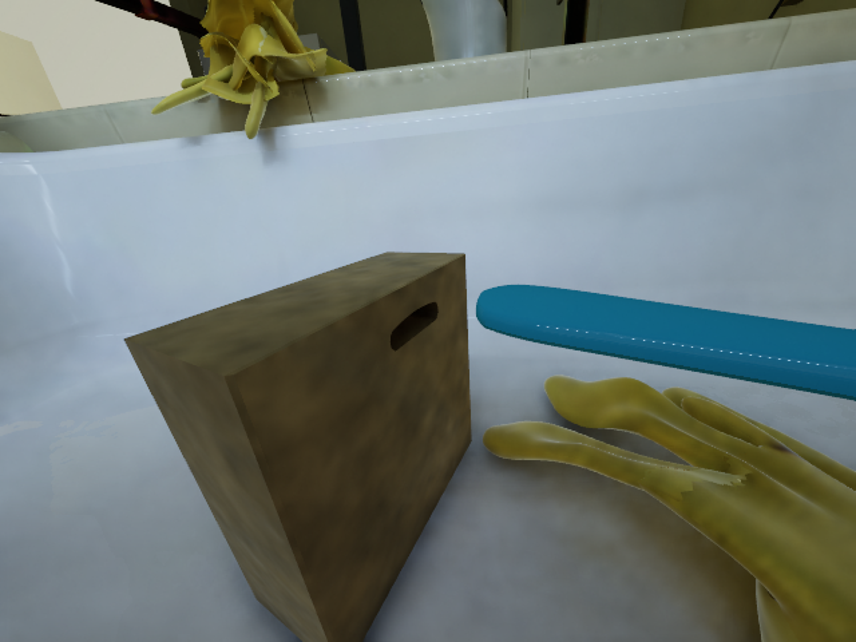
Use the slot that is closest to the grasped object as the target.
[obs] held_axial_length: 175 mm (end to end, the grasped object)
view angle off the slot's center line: 60°
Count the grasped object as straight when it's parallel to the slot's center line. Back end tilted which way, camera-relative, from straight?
Toward the camera.
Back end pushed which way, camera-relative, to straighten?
Away from the camera.
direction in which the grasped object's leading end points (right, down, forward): [-0.79, -0.17, 0.58]
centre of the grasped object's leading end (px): (482, 299)
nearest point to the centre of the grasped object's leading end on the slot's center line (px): (477, 331)
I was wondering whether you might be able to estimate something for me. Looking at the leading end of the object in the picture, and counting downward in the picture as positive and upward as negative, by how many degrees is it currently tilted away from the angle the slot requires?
-3°
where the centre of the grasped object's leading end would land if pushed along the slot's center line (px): (421, 293)
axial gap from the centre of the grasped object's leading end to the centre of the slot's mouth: 17.1 mm
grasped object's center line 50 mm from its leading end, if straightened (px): (772, 326)
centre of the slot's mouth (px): (416, 322)
